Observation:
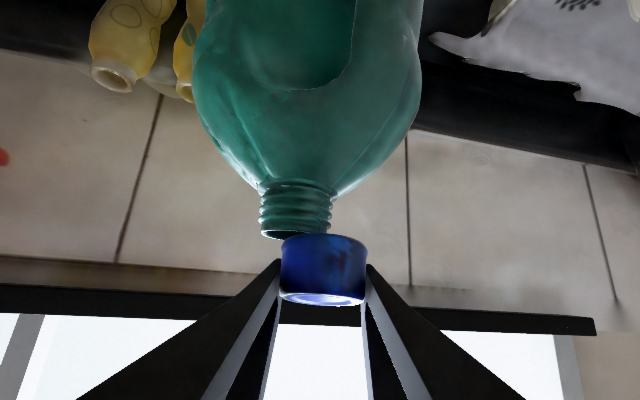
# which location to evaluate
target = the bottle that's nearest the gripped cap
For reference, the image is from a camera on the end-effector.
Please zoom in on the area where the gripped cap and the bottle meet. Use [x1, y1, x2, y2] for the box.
[240, 130, 450, 340]
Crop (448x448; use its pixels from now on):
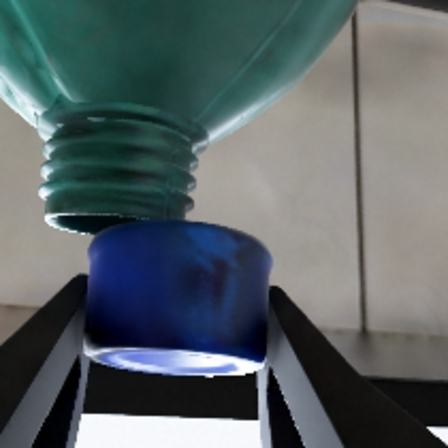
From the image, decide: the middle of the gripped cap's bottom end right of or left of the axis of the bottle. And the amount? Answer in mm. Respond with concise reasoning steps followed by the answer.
Leading end at (180, 251), bottle at (114, 227)
Gap along the axis ≈ 3.9 mm
Pushed straight on, it lands at (181, 231)
Its miss has a component of 67.4 px right
Scale that way ≈ 5.17 px/mm
Offset = 67.4 / 5.17 = 13.0 mm
So: right, 13.0 mm
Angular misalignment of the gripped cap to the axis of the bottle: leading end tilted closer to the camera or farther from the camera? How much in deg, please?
farther, 10 deg
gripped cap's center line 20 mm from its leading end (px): (173, 362)
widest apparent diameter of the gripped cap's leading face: 184 px
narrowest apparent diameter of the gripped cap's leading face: 58 px
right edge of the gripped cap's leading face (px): (270, 259)
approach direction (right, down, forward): [0.07, -0.95, 0.30]
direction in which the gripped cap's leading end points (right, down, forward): [0.06, -0.88, 0.46]
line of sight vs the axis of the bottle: 80 deg
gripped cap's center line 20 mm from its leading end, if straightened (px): (173, 363)
